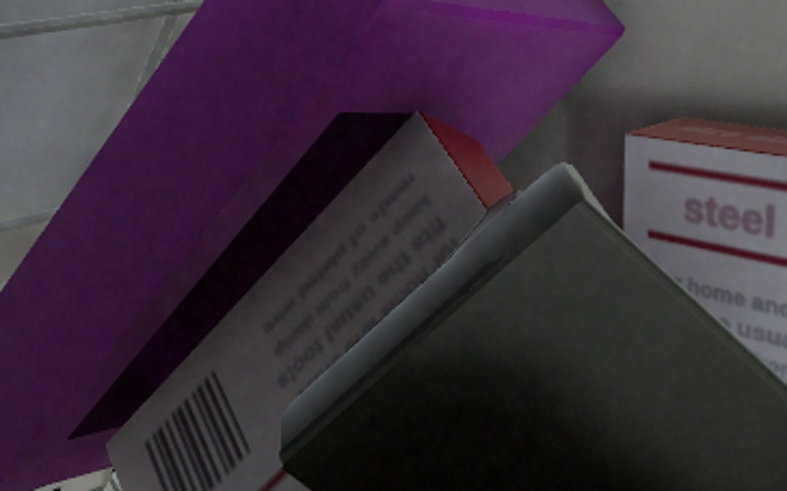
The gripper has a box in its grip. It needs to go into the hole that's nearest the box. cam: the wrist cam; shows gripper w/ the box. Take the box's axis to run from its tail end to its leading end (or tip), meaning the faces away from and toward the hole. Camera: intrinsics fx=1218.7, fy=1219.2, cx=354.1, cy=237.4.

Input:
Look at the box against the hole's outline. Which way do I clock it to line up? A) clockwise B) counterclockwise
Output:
B
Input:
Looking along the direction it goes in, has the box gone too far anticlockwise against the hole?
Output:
No
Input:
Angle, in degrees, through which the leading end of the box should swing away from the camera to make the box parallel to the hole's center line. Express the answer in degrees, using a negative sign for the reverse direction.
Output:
-15
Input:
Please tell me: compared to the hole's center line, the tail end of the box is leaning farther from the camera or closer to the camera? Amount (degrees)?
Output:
15° closer
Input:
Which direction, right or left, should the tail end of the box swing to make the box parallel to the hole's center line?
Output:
right
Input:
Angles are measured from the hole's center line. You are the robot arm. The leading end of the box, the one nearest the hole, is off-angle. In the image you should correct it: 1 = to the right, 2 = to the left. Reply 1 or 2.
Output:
2
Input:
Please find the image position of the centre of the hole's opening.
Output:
x=231, y=288
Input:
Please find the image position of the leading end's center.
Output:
x=283, y=298
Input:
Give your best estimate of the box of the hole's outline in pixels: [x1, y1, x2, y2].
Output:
[65, 112, 423, 440]
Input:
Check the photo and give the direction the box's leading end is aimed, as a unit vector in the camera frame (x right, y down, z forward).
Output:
[-0.41, -0.70, 0.58]
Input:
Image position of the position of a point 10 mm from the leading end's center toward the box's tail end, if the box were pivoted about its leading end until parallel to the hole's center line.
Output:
x=321, y=359
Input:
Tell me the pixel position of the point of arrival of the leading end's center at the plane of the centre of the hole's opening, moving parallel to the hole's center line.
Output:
x=264, y=269
